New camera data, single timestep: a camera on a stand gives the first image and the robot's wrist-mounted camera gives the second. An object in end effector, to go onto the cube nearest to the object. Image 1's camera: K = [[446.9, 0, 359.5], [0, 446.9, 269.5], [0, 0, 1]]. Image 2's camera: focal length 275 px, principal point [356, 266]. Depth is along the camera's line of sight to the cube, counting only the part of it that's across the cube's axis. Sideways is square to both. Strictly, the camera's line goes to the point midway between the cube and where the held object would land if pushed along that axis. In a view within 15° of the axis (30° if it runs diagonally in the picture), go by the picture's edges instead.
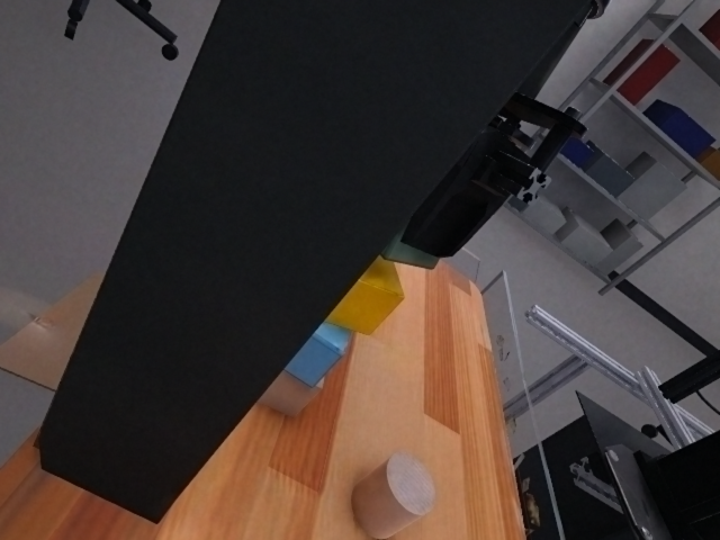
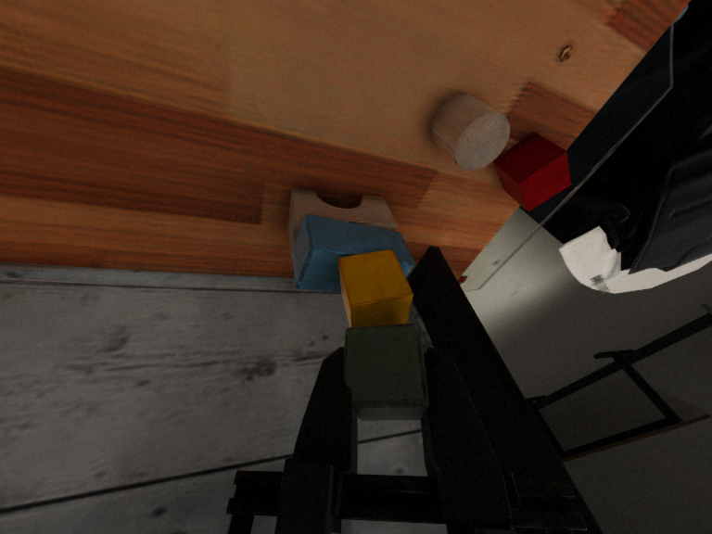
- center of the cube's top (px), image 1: [376, 267]
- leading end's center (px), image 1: [392, 250]
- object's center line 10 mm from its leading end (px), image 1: [402, 230]
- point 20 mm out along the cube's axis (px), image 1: [402, 236]
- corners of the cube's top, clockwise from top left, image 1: [346, 237], [393, 257], [407, 298], [355, 278]
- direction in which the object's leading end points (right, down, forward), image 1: [-0.42, 0.84, 0.34]
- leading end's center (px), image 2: [386, 339]
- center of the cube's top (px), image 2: [381, 318]
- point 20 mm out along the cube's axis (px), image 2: [395, 359]
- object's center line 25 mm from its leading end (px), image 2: [388, 403]
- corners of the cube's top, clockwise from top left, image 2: [349, 307], [414, 294], [407, 328], [352, 340]
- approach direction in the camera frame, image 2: [-0.22, -0.72, 0.66]
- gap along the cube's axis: 0.011 m
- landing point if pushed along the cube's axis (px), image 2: [379, 317]
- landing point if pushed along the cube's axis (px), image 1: [378, 266]
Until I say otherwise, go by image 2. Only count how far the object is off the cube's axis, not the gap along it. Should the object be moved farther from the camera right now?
Yes
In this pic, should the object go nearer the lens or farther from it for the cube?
Farther
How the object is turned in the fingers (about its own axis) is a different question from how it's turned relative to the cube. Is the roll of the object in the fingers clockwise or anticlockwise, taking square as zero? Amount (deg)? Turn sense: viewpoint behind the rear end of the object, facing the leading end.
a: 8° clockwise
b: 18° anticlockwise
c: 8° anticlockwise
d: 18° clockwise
c
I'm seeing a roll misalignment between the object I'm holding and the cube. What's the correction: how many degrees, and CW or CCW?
12° CW
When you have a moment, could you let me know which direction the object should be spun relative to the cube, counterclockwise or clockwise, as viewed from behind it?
Clockwise
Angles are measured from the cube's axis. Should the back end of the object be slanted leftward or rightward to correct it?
It should be slanted rightward.
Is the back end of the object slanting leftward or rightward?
It slants leftward.
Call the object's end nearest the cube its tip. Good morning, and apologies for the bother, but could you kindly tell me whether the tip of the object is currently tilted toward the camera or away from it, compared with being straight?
Toward
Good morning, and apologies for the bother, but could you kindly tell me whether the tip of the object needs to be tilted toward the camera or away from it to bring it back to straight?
Away
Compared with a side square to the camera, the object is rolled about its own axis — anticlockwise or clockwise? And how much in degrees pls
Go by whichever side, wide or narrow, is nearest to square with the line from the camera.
anticlockwise, 7°
